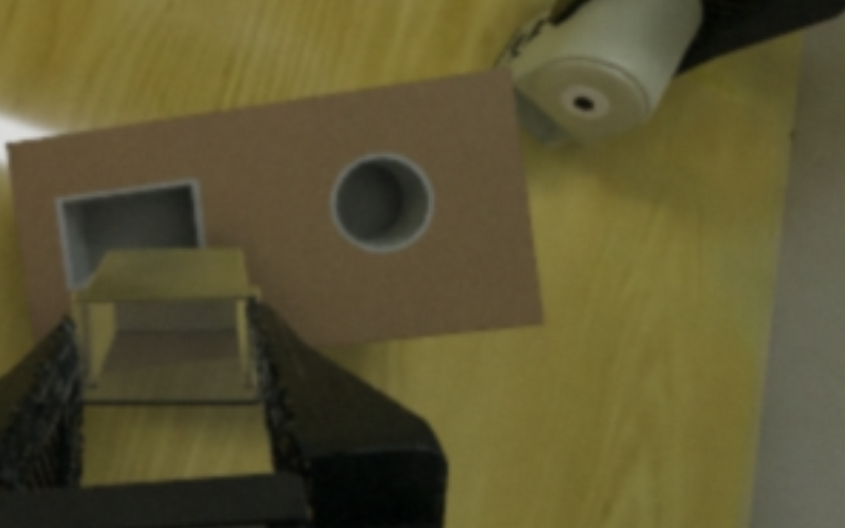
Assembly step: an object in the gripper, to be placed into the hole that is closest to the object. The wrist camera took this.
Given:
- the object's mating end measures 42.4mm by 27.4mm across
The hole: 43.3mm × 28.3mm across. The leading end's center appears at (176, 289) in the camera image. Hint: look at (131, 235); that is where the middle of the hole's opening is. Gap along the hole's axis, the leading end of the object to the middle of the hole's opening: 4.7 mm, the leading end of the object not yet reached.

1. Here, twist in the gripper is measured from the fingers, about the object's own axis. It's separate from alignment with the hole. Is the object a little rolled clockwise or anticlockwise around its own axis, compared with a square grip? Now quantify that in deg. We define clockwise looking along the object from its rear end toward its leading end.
4.9° clockwise

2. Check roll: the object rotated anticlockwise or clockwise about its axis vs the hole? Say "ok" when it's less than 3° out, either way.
clockwise

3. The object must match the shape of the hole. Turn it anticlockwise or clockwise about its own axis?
anticlockwise

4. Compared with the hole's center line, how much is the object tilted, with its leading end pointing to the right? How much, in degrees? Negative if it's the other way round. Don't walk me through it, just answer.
-0.8

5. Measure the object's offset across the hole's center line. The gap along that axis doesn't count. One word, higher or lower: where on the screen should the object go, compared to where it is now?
higher

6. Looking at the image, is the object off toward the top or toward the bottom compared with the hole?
It's off toward the bottom of the image.

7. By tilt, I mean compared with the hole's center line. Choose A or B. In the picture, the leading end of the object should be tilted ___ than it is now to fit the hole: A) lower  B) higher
A

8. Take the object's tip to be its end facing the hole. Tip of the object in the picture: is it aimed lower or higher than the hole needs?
higher
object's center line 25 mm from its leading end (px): (172, 313)
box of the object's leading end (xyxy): [109, 246, 242, 331]
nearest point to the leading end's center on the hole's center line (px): (130, 236)
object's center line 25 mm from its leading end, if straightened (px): (171, 301)
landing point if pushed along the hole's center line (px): (177, 287)
